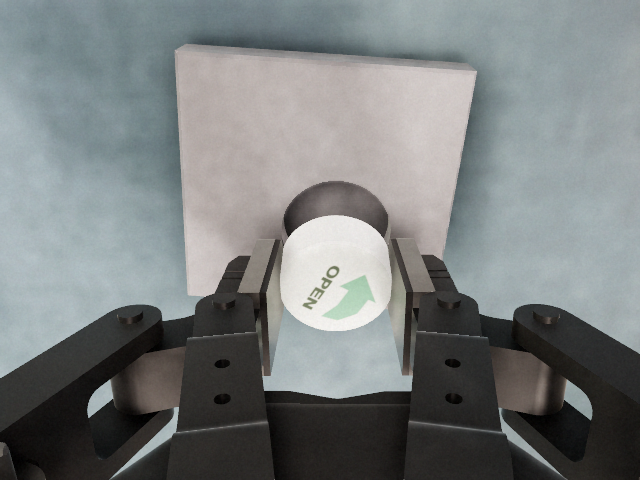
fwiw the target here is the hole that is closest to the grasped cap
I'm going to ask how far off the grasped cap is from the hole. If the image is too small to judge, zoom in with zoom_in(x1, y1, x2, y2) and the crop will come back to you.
zoom_in(210, 140, 440, 370)
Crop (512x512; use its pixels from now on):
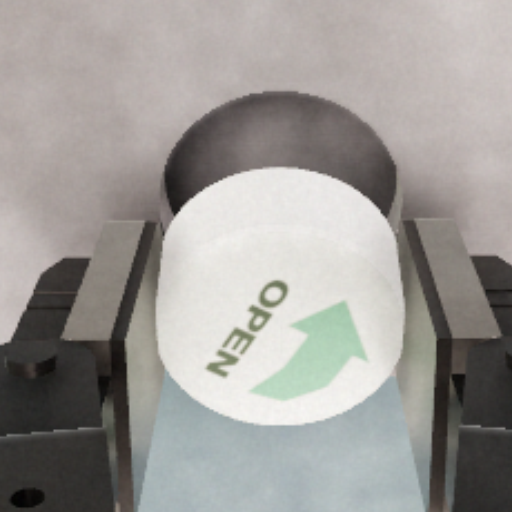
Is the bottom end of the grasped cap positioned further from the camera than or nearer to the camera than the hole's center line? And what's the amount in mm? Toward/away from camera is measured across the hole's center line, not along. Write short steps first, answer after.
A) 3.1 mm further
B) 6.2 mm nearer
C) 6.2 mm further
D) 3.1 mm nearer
Leading end at [279, 270], hole at [280, 205]
Gap along the axis ≈ 7.0 mm
Pushed straight in, it lands at [279, 245]
Its miss has a component of 40.2 px further from the camera
Scale that way ≈ 6.49 px/mm
Offset = 40.2 / 6.49 = 6.2 mm
=> C
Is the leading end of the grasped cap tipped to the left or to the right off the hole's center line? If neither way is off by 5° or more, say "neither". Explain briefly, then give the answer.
Leading end at [279, 270]
10 mm back along its center line: [279, 316]
If it were straight, that would be at [278, 308]
The difference has a component of 1.2 px to the right
At about 7.91 px/mm, that's 1.2 / 7.91 = 0.2 mm
Its rear end leans asin(0.2 / 10) = 1° that way, so its leading end points to the left
=> neither
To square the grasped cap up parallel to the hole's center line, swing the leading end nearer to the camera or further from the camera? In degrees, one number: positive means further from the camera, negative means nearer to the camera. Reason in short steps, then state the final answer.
If it were straight, the grasped cap would be seen about 29° from end-on
It's seen about 36° from end-on
Its rear end leans 36 - 29 = 7° further from the camera, so its leading end points nearer to the camera
=> 7
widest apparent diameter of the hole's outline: 243 px
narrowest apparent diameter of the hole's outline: 217 px
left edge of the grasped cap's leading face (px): [159, 269]
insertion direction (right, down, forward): [0.03, -0.45, 0.89]
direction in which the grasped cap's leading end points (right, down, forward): [0.02, -0.56, 0.83]
